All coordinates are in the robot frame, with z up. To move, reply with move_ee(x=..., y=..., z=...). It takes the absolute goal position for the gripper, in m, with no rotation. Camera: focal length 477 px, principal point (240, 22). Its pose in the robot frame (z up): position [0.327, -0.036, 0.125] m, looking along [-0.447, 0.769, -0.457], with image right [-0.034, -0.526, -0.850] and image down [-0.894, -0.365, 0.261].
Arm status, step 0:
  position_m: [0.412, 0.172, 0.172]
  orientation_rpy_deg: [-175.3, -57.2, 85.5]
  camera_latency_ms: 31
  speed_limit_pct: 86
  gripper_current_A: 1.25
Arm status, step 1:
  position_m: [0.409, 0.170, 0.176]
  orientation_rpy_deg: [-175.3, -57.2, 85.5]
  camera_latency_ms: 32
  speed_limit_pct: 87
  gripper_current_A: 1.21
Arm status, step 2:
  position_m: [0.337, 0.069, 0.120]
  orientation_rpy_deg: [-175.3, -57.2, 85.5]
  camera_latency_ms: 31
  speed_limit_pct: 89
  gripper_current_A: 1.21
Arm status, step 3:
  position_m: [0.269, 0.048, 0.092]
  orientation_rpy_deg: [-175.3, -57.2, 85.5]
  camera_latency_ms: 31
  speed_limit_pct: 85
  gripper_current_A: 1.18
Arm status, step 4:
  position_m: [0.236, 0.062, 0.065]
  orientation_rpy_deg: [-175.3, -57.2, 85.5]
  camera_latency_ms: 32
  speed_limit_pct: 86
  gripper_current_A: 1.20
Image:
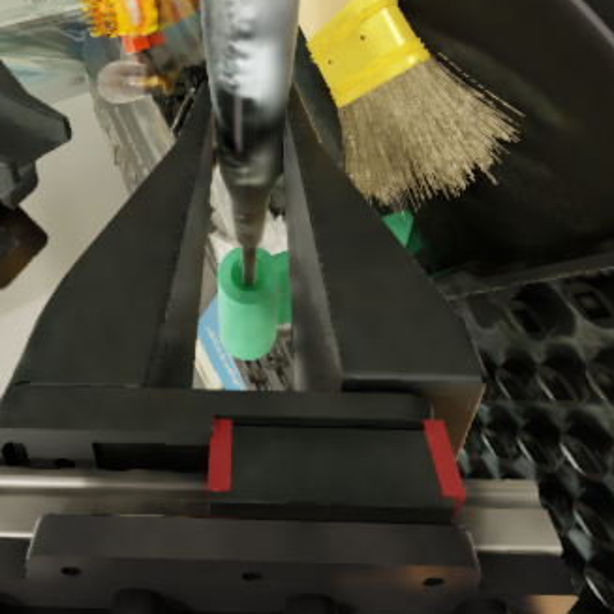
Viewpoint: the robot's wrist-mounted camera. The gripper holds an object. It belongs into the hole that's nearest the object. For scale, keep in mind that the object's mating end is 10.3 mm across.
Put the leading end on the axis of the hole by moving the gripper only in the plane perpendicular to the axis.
move_ee(x=0.236, y=0.066, z=0.063)

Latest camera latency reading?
32 ms

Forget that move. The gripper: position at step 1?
[0.409, 0.170, 0.176]
